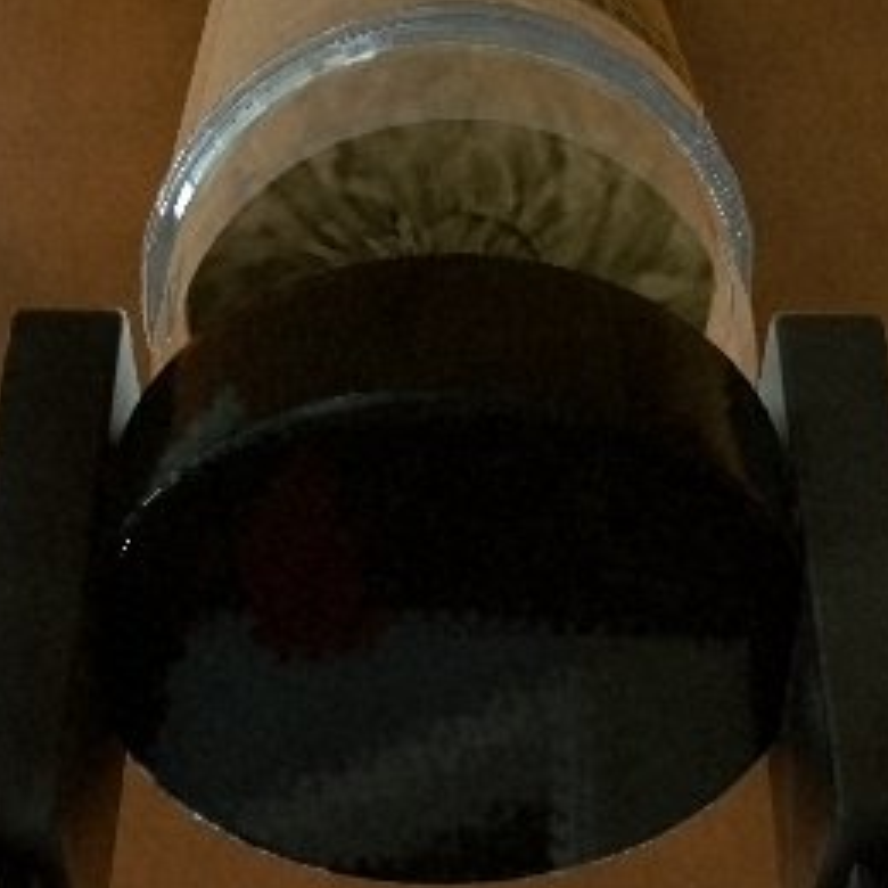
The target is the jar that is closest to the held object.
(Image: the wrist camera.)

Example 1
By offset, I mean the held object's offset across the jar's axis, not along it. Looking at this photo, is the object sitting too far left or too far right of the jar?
It's sitting too far left.
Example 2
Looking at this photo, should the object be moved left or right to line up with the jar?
It should be moved right.
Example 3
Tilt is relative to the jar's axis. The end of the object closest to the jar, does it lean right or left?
It leans right.
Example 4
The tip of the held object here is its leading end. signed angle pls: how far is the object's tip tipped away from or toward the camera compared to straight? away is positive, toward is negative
-13°
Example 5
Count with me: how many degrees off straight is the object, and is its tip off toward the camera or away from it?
13 degrees, toward the camera.
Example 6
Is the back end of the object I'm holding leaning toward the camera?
No.
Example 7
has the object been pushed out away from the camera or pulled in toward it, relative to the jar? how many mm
pushed out away from the camera, 7.2 mm
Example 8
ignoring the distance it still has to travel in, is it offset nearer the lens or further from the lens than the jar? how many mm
further from the lens, 7.2 mm
